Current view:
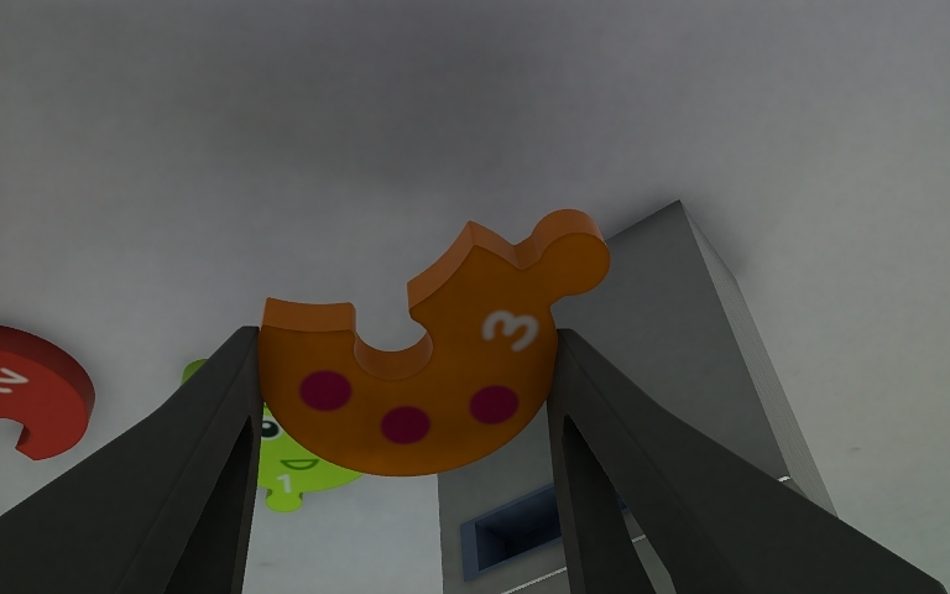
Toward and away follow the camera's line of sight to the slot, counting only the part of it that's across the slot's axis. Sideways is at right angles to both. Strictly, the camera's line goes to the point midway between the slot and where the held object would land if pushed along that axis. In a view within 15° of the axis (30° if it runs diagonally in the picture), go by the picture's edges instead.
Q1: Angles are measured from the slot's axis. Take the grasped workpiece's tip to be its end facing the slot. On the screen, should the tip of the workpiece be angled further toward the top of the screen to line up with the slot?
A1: Yes

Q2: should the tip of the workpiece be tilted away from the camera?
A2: yes

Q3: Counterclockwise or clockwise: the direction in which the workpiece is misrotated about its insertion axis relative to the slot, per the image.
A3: counterclockwise

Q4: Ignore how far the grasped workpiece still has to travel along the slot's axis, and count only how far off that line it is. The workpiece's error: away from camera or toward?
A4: Toward the camera.
